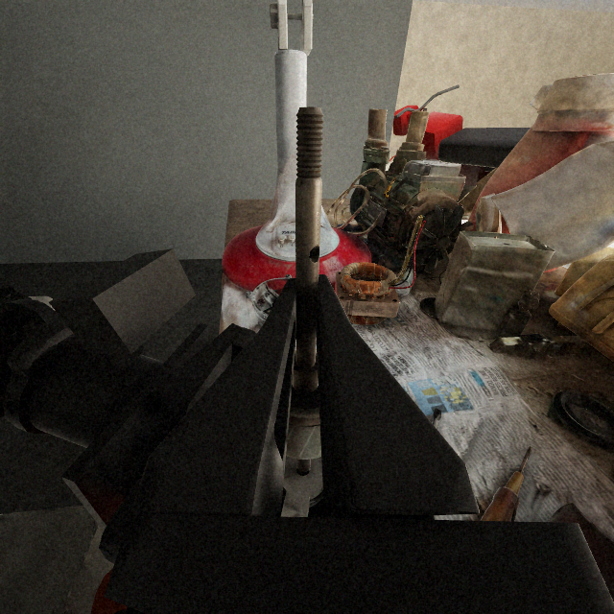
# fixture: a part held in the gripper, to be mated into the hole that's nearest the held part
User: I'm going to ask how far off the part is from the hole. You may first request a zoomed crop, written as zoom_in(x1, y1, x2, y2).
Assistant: zoom_in(260, 420, 360, 520)
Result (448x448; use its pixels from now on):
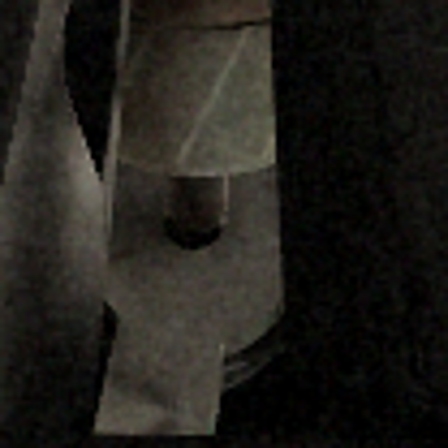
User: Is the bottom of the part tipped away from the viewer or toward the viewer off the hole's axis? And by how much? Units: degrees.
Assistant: toward, 5 deg
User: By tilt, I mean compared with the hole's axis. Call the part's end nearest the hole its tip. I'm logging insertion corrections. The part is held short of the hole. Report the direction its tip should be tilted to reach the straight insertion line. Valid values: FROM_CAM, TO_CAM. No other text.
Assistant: FROM_CAM
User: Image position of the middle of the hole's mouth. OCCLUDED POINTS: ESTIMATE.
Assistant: [193, 215]
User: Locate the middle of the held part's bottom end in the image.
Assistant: [196, 203]
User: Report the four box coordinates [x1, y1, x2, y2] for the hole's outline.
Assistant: [163, 184, 224, 248]
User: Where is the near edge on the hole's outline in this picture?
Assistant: [192, 249]
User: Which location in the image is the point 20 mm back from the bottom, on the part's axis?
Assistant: [198, 106]
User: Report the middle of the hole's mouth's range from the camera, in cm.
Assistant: 19.0 cm
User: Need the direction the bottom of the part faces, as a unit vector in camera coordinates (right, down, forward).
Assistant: [-0.02, 0.87, 0.50]
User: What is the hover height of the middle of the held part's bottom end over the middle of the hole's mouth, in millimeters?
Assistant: 4.5 mm
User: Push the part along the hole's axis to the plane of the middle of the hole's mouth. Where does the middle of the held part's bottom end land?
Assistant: [196, 220]
